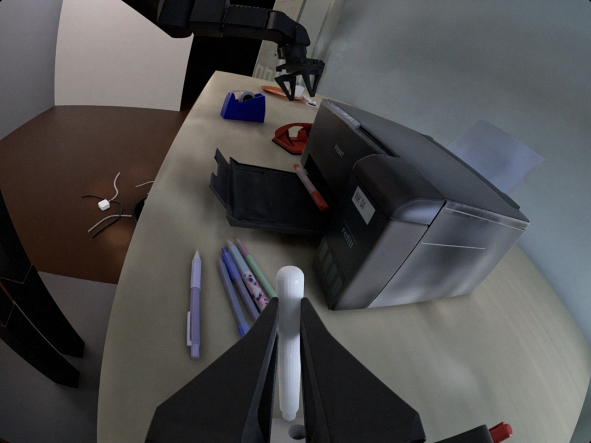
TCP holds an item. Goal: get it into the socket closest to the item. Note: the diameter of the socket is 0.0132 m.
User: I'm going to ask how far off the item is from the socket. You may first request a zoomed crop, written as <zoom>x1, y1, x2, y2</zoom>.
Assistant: <zoom>240, 343, 340, 443</zoom>
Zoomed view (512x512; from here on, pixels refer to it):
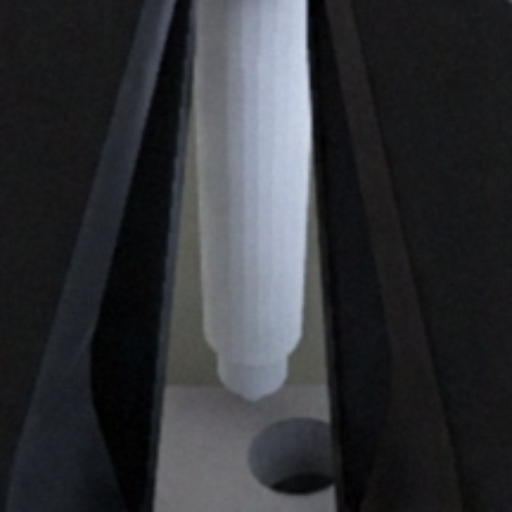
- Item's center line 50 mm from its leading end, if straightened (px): (212, 143)
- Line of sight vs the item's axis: 31 degrees

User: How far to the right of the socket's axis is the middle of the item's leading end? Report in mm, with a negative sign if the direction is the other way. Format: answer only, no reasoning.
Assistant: -5

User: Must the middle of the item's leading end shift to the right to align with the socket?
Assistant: Yes
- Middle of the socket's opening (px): (299, 455)
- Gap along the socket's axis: 1 mm
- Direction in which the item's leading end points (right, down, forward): [-0.02, 0.97, 0.25]
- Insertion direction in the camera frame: [0.07, 0.98, 0.16]
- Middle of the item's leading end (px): (252, 396)
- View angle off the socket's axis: 34 degrees

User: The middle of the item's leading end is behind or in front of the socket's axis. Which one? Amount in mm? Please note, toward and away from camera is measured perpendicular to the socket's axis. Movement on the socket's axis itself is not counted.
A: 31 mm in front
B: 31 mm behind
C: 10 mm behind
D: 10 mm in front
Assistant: C

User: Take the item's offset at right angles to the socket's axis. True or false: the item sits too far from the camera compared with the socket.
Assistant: True
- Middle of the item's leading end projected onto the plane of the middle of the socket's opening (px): (253, 402)
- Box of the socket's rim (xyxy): [246, 417, 352, 495]

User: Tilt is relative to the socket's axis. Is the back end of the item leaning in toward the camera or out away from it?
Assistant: toward
